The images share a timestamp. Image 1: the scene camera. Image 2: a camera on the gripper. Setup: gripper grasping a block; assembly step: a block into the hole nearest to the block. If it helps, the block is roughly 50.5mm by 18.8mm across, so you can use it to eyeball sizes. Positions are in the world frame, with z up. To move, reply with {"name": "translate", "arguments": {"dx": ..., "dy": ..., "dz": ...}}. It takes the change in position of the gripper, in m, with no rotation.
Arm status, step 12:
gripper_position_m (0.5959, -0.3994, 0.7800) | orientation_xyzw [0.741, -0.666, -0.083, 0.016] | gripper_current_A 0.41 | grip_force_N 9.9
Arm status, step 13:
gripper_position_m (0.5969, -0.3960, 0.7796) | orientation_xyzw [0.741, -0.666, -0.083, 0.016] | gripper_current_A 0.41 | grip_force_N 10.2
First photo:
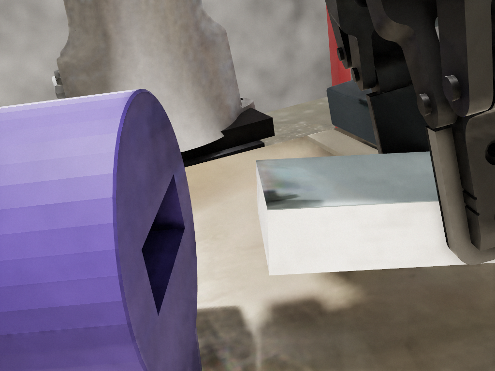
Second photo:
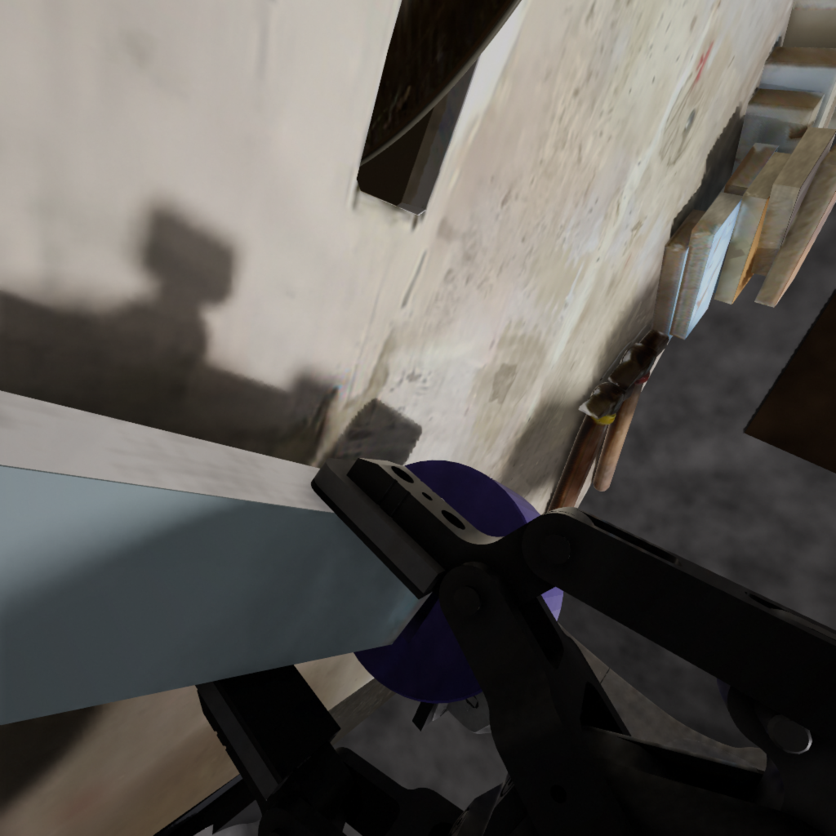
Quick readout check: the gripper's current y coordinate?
-0.3960
